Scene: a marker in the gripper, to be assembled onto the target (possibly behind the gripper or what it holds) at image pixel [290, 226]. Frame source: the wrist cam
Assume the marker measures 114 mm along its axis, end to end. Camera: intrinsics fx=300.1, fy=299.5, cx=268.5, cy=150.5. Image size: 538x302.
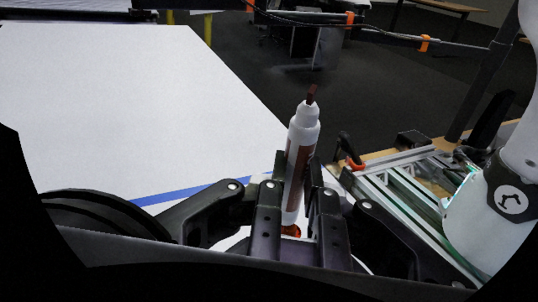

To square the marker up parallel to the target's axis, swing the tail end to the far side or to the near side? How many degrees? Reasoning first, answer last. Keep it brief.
Lower end at [285, 215]
50 mm back along its center line: [294, 171]
If it were straight, that would be at [296, 163]
The difference has a component of 7.6 px to the near side
At about 0.9 px/mm, that's 7.6 / 0.9 = 8.4 mm
Its tail end leans asin(8.4 / 50) = 10° that way, so its lower end points to the far side
Final answer: Far side, 10°
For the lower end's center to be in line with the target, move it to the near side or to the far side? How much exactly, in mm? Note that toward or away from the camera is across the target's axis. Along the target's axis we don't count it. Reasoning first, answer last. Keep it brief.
Lower end at [285, 215], target at [290, 226]
Gap along the axis ≈ 4.0 mm
Pushed straight on, it lands at [284, 219]
Its miss has a component of 5.6 px to the far side
Scale that way ≈ 0.97 px/mm
Offset = 5.6 / 0.97 = 5.8 mm
Final answer: Near side, 5.8 mm
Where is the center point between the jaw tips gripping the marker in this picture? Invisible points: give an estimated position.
[295, 166]
